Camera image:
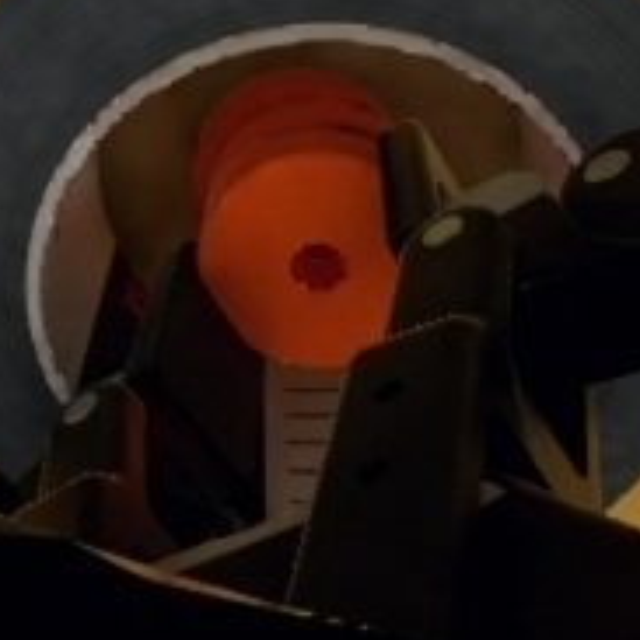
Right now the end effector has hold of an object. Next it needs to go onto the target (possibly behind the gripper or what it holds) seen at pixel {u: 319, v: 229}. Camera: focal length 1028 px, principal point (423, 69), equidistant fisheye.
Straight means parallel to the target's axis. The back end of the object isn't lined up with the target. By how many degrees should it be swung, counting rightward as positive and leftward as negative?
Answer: +3°
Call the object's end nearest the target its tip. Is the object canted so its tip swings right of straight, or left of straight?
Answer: Right
